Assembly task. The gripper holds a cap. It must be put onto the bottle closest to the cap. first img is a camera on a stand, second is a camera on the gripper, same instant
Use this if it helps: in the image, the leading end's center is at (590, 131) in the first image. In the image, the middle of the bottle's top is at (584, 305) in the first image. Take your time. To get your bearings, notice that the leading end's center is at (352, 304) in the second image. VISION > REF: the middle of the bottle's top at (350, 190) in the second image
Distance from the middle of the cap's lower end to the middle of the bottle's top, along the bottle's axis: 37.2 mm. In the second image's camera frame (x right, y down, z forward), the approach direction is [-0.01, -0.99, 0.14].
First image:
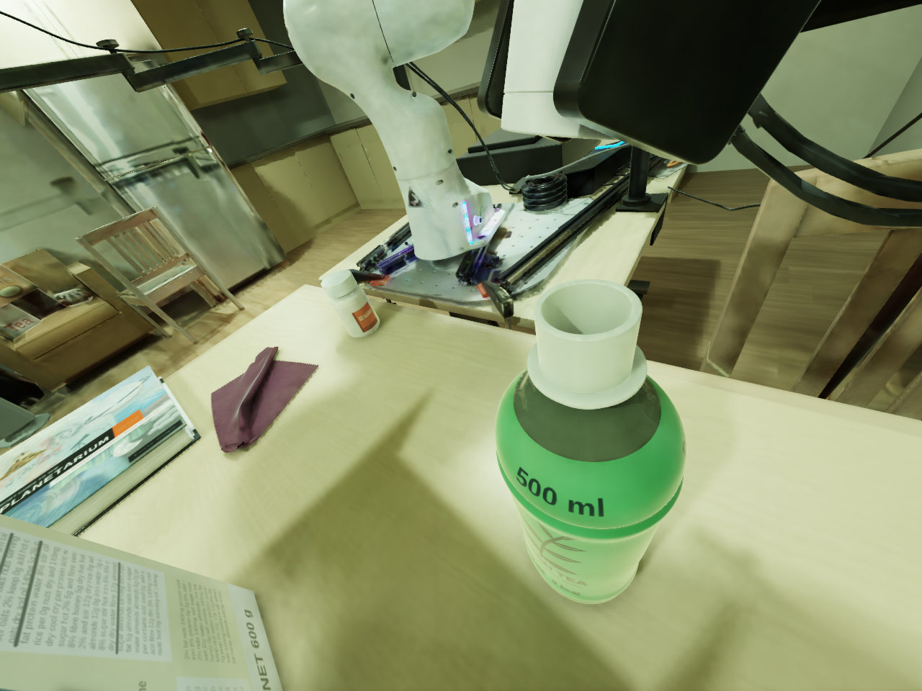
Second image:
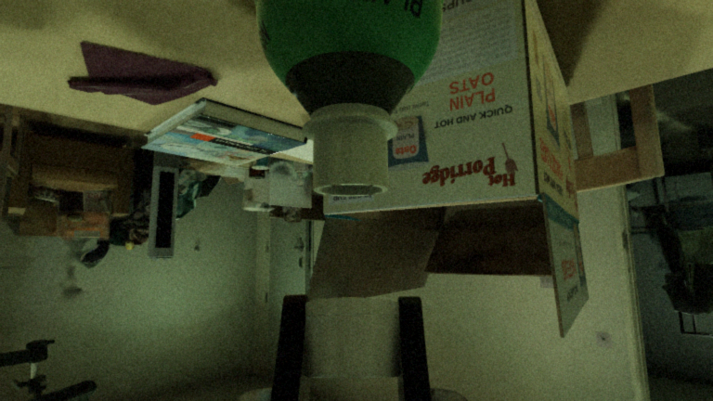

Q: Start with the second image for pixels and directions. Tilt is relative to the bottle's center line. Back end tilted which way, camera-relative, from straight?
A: Toward the camera.
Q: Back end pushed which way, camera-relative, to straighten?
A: Away from the camera.
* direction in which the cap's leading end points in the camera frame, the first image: [-0.02, 0.78, 0.63]
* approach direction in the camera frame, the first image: [0.24, 0.72, 0.65]
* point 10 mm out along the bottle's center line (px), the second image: (351, 220)
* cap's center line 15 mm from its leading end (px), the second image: (352, 355)
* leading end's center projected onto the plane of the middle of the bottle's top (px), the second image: (351, 190)
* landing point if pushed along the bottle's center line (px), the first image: (585, 306)
